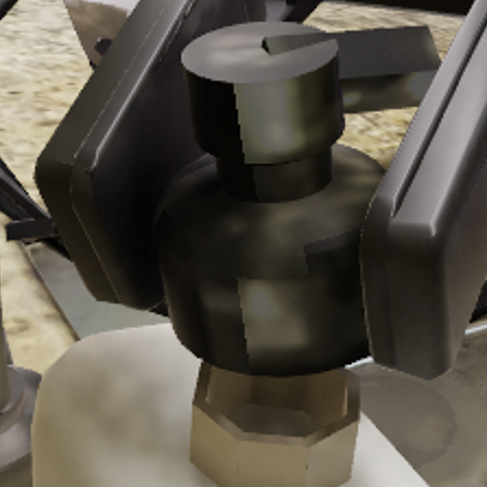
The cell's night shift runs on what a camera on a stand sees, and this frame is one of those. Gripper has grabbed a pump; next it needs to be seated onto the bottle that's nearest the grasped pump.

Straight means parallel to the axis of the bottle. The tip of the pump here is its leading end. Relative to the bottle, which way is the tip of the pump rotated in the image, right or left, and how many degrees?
Right, 10 degrees
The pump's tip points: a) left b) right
b
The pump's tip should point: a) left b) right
a
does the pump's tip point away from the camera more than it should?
yes
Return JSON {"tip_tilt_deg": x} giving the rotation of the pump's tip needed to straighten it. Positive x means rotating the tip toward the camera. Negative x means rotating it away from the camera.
{"tip_tilt_deg": 6}
